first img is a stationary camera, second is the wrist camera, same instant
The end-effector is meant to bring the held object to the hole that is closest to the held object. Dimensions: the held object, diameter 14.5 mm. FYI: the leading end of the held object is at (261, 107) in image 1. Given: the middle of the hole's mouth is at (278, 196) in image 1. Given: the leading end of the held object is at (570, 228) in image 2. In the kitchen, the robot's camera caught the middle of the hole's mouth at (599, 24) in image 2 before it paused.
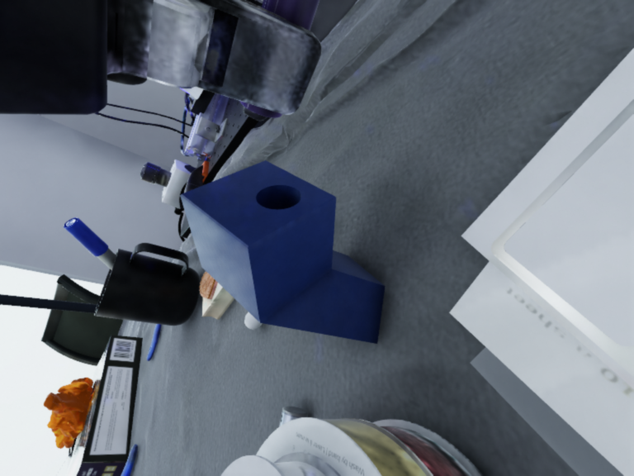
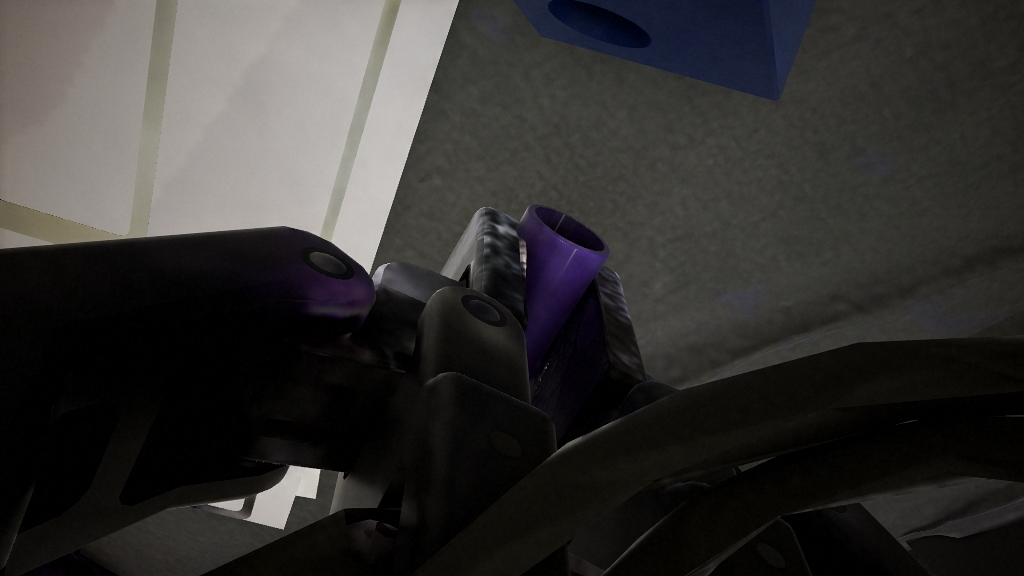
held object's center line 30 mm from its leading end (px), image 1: (290, 1)
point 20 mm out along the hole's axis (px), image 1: (275, 146)
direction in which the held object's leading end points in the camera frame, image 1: [-0.38, 0.72, 0.59]
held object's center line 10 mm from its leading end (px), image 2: (538, 281)
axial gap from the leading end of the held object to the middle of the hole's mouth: 31.0 mm
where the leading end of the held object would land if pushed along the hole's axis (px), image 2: (641, 37)
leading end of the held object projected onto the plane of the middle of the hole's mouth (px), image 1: (268, 189)
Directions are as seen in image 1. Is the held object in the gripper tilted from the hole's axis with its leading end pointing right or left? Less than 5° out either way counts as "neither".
left
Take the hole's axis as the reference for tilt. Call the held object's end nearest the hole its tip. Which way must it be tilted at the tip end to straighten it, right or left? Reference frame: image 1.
right
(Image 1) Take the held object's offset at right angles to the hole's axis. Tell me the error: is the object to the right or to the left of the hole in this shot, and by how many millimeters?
To the left, 3.6 millimeters
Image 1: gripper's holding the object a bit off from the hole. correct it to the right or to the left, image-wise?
to the right
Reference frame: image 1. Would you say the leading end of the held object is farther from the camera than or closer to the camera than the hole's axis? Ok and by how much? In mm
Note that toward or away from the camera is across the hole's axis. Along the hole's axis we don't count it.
farther, 5.9 mm
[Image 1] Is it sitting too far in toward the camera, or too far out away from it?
Too far out away from it
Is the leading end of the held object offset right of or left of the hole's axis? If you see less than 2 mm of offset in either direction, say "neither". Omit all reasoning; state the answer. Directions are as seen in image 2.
right
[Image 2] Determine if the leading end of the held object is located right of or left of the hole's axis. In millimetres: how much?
right, 6.8 mm
